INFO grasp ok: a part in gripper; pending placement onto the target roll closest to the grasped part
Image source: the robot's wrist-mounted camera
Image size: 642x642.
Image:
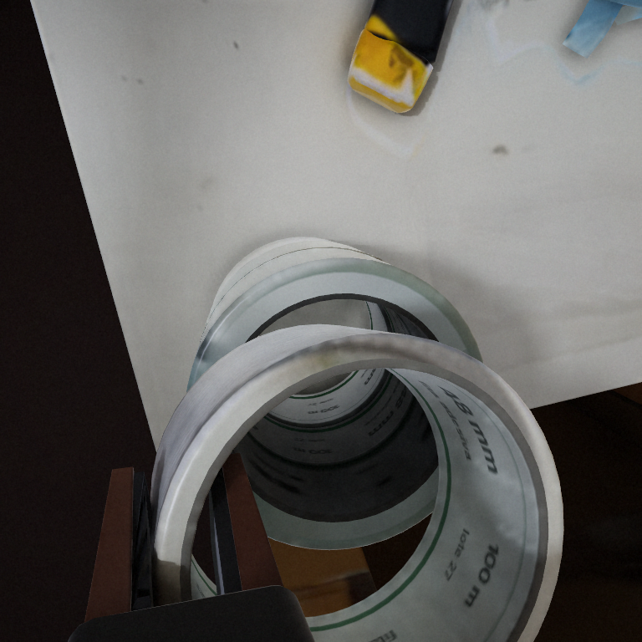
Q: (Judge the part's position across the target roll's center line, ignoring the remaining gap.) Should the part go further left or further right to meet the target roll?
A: right

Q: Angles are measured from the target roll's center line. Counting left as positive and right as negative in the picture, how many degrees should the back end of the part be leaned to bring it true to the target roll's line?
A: 11°

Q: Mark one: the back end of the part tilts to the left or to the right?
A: right

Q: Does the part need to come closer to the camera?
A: Yes.

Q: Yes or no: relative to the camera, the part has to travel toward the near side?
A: Yes

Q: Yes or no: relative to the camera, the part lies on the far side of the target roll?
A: Yes

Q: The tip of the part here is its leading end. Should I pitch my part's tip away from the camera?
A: No.

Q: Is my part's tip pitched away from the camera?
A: Yes.

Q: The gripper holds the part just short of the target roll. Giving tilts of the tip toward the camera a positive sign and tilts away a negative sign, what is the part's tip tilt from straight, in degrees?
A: -5°
